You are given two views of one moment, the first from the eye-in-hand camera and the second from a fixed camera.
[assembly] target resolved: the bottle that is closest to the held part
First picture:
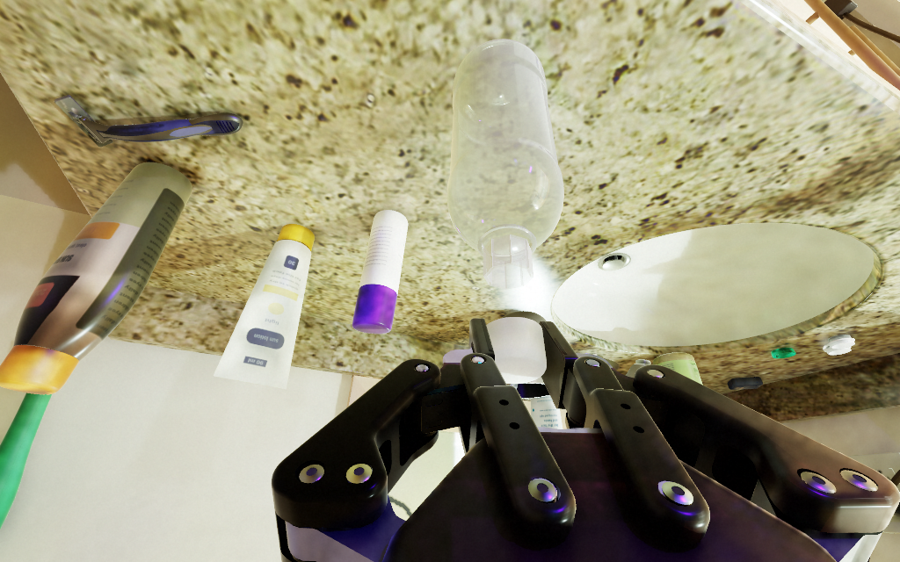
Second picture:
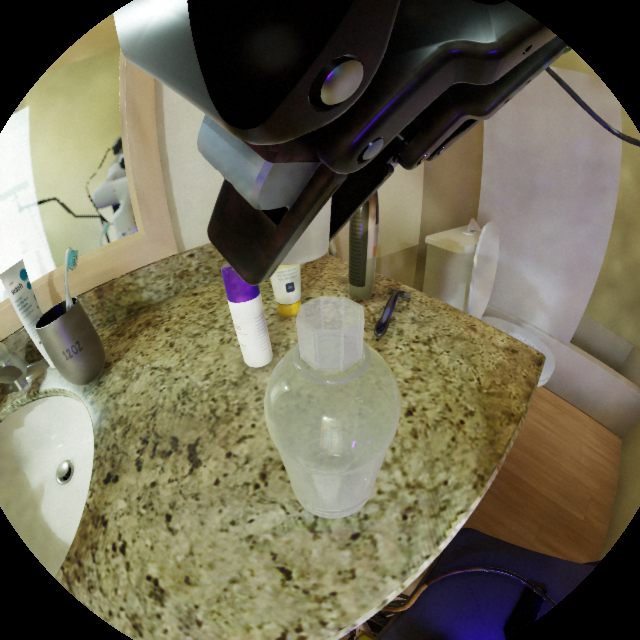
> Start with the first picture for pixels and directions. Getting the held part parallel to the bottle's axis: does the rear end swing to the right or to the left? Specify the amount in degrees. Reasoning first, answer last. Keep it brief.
Leading end at (511, 333)
10 mm back along its center line: (513, 352)
If it were straight, that would be at (512, 354)
The difference has a component of 0.5 px to the right
At about 2.29 px/mm, that's 0.5 / 2.29 = 0.2 mm
Its rear end leans asin(0.2 / 10) = 1° that way, so its leading end points to the left
Final answer: 1° left
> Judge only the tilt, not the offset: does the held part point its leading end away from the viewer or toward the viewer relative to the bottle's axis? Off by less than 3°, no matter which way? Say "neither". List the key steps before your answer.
Leading end at (511, 333)
10 mm back along its center line: (513, 352)
If it were straight, that would be at (512, 354)
The difference has a component of 1.0 px toward the viewer
At about 0.8 px/mm, that's 1.0 / 0.8 = 1.2 mm
Its rear end leans asin(1.2 / 10) = 7° that way, so its leading end points away from the viewer
Final answer: Away
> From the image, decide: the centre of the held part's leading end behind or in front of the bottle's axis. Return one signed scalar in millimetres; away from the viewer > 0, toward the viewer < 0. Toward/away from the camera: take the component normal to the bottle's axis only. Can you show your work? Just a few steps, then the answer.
The first picture: leading end at (511, 333), bottle at (508, 277)
The second picture: leading end at (281, 245), bottle at (330, 312)
Let g be the gap along the axis, d the offset away from the first picture's camera, and s the offset to the right in the first picture
s ≈ -0.1 mm
In the first picture it looks 25.8 mm out along the axis: 0.85 g + 0.53 d = 25.8
In the second picture it looks -13.9 mm across the axis (right is positive): -0.95 d - 0.31 s = -13.9
Solving: g = 21.2 mm, d = 14.7 mm
Final answer: 14.7
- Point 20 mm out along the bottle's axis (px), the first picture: (510, 316)
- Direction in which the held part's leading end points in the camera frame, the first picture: [0.03, -0.78, 0.62]
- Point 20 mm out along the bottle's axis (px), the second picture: (328, 252)
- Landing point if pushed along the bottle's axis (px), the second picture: (289, 306)
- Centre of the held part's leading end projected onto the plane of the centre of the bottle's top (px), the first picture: (509, 293)
